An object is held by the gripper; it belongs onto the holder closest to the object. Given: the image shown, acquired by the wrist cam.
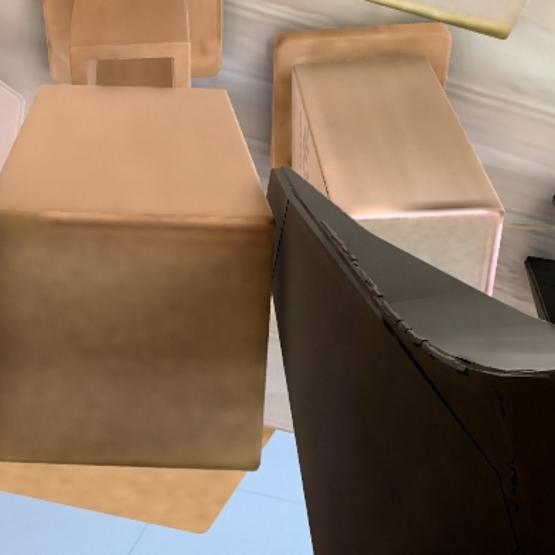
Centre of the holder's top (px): (131, 95)
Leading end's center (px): (131, 176)
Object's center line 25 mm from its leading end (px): (130, 216)
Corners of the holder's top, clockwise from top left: (66, 46), (191, 41), (192, 141), (76, 145)
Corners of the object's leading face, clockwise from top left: (38, 83), (228, 87), (219, 264), (39, 260)
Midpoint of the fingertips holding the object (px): (130, 159)
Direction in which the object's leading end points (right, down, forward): [0.02, -0.25, 0.97]
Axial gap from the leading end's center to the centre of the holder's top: 37.5 mm
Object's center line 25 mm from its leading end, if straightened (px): (130, 250)
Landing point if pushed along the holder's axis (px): (132, 88)
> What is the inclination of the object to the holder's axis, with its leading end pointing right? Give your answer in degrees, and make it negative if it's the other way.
0
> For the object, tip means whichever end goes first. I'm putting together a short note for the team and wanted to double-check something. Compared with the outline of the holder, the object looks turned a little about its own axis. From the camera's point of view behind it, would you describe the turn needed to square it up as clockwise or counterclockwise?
Counterclockwise
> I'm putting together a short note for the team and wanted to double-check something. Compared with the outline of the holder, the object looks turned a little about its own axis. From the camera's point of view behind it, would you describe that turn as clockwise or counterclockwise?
Clockwise
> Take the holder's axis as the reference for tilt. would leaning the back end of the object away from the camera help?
yes
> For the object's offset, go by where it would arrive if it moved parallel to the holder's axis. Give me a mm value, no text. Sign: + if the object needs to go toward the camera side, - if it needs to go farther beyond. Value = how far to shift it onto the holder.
-1.9
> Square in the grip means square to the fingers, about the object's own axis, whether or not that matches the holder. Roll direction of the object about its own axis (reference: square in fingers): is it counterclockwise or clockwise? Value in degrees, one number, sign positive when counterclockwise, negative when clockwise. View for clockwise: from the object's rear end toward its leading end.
-2
